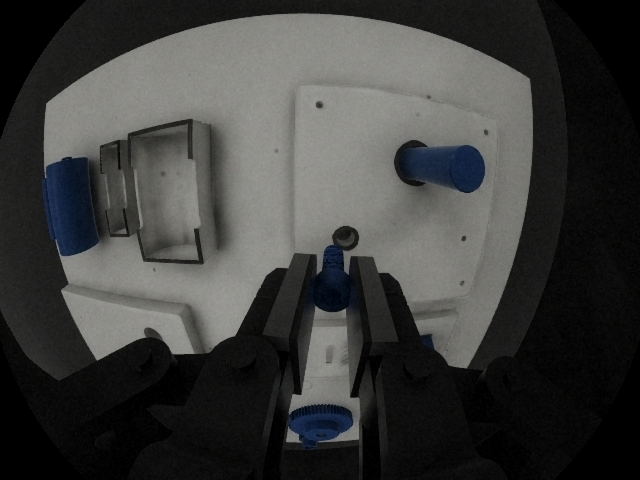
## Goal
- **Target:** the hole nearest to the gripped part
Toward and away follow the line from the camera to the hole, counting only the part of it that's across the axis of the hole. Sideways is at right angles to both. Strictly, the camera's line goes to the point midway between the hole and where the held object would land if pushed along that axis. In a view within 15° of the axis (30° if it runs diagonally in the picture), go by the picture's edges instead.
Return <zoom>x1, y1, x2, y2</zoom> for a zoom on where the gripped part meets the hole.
<zoom>270, 220, 380, 330</zoom>
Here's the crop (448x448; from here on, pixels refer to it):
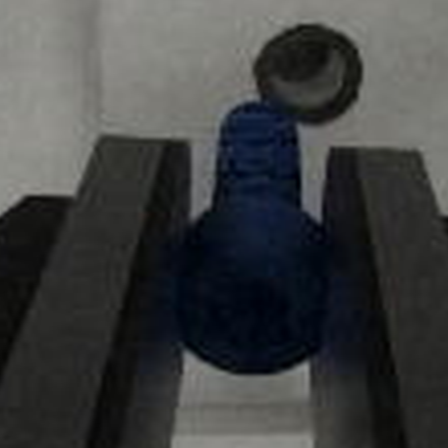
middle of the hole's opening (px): [309, 75]
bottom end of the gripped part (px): [259, 135]
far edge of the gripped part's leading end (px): [272, 168]
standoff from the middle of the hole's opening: 16.9 mm
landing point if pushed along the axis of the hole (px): [244, 79]
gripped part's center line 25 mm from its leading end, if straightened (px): [292, 263]

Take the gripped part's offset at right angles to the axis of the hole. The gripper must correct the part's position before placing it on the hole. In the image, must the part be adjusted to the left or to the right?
To the right

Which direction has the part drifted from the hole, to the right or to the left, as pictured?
It has drifted to the left.

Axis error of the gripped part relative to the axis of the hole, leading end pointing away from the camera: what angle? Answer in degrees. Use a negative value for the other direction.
-4

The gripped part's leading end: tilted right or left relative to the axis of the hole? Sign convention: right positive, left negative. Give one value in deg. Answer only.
+8

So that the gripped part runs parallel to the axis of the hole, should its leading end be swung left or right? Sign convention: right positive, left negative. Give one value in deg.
-8
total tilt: 9°
